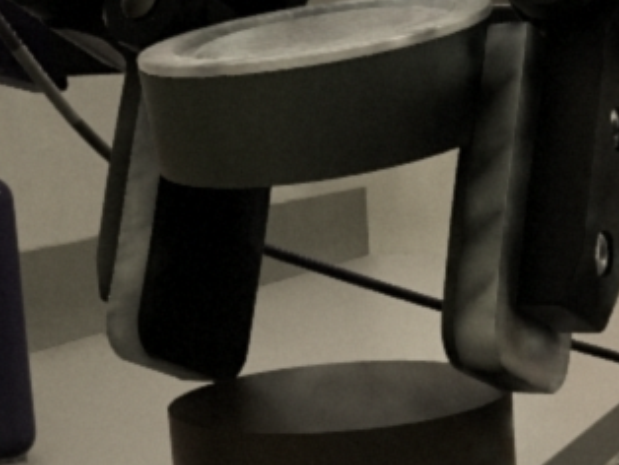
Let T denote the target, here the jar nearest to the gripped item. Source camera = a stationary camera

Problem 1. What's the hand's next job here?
Tilt the gripped item's top 6° right and 10° away from the camera, pivoting on its bottom. Shift the gripped item 0.0010 m left and 0.0023 m towards the camera. Then slide it straight on.

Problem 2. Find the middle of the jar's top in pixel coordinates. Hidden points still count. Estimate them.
(340, 391)

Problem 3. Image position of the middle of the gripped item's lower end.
(333, 138)

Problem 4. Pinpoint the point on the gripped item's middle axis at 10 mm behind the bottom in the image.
(318, 52)

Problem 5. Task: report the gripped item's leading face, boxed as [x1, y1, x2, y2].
[160, 96, 506, 188]

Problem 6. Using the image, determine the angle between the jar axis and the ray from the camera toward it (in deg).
79°

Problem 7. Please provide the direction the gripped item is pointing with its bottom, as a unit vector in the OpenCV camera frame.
[0.15, 0.93, 0.34]

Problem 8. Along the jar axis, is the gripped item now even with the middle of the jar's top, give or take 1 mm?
No

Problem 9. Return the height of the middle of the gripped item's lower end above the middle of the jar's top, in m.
0.0294 m

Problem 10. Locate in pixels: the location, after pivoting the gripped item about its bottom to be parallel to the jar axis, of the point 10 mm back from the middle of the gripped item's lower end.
(328, 50)

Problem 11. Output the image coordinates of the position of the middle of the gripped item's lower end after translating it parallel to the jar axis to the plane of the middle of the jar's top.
(348, 387)

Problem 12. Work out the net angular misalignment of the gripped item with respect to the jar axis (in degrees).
12°
